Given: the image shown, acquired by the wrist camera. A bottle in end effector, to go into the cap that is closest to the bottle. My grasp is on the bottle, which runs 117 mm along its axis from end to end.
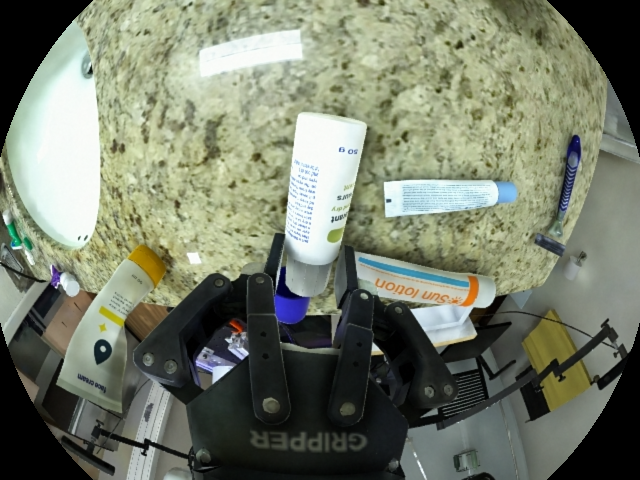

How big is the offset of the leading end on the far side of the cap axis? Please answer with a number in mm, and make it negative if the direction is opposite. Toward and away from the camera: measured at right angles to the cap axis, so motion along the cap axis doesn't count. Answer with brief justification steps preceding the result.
Leading end at (306, 280), cap at (291, 281)
Gap along the axis ≈ 7.2 mm
Pushed straight in, it lands at (305, 287)
Its miss has a component of 3.3 px closer to the camera
Scale that way ≈ 0.9 px/mm
Offset = 3.3 / 0.9 = 3.7 mm
So: -3.7

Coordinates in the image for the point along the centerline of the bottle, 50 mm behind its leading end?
(315, 226)

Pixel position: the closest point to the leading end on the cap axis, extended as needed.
(291, 275)

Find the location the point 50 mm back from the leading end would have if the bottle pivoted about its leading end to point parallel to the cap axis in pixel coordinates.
(315, 225)
